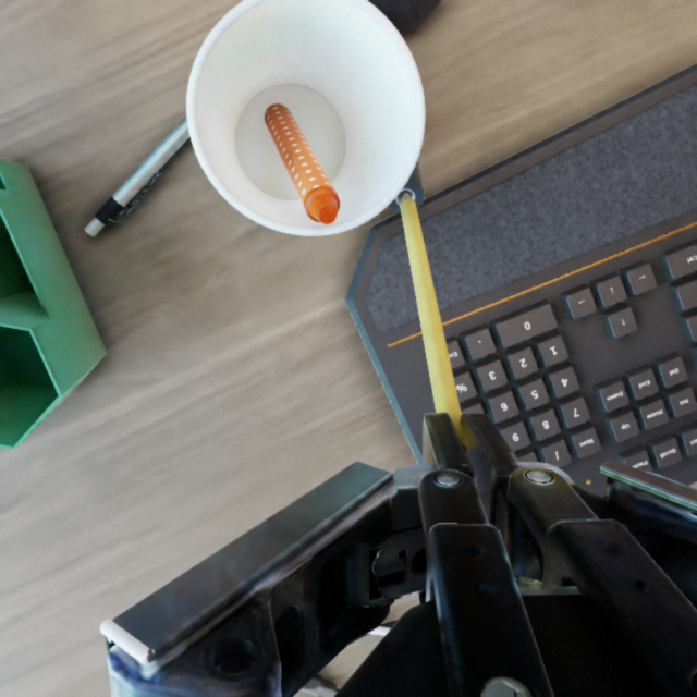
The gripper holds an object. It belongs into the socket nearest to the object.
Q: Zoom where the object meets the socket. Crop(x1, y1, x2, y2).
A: crop(340, 120, 450, 230)
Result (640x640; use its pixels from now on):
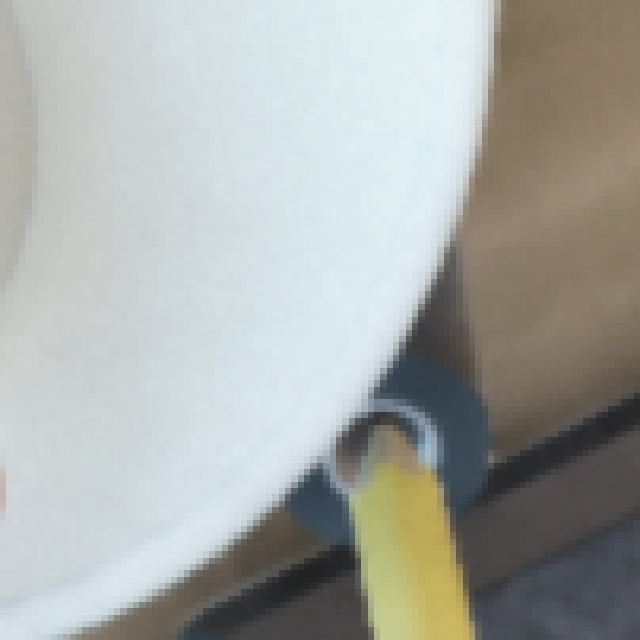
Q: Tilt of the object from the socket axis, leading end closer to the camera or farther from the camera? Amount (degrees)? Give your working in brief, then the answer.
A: If it were straight, the object would be seen about 31° from end-on
It's seen about 27° from end-on
Its back end leans 31 - 27 = 4° closer to the camera, so its leading end points farther from the camera
Answer: 4° farther
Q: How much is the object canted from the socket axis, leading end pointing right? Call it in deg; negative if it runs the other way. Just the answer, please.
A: -2
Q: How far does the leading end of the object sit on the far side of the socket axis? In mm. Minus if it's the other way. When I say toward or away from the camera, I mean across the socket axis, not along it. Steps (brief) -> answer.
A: Leading end at (379, 410), socket at (381, 453)
Gap along the axis ≈ 5.8 mm
Pushed straight in, it lands at (374, 373)
Its miss has a component of 80.0 px closer to the camera
Scale that way ≈ 10.65 px/mm
Offset = 80.0 / 10.65 = 7.5 mm
Answer: -7.5
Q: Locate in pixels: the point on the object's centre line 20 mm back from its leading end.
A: (402, 528)
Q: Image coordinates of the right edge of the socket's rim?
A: (430, 445)
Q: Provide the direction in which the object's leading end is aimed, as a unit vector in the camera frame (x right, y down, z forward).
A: [-0.02, -0.65, 0.76]
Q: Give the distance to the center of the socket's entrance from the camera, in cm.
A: 30.3 cm
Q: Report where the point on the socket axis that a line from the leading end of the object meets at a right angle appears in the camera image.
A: (386, 490)
